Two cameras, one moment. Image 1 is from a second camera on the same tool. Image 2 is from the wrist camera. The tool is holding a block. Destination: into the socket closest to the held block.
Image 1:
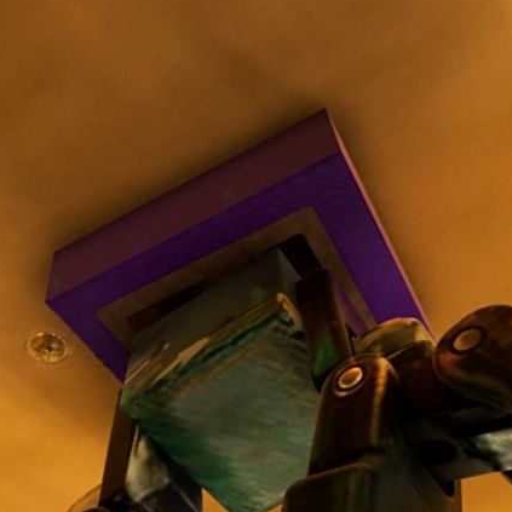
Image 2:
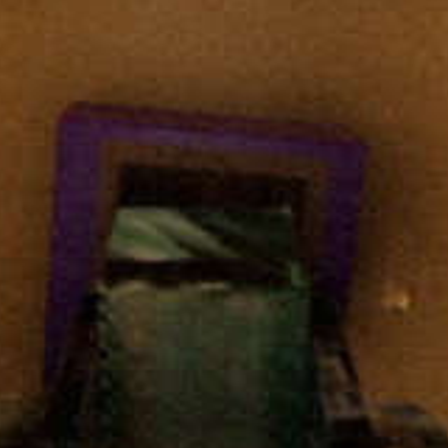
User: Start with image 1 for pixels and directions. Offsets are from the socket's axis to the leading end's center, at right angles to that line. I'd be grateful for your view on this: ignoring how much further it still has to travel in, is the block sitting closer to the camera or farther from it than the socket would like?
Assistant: closer

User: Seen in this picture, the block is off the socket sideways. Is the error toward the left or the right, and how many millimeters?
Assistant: Toward the left, 1.2 mm

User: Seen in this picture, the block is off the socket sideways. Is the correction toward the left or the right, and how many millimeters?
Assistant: Toward the right, 1.2 mm

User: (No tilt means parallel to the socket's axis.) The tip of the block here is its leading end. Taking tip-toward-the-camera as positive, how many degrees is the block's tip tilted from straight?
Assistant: -7 degrees

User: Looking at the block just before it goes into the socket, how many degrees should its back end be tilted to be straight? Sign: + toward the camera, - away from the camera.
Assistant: -7°

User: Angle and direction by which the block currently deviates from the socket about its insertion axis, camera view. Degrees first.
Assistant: 6° counterclockwise

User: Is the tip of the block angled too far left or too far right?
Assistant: Too far right

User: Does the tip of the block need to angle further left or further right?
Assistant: Further left

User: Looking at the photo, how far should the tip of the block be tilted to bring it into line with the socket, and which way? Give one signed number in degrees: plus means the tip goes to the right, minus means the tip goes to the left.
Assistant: -2°
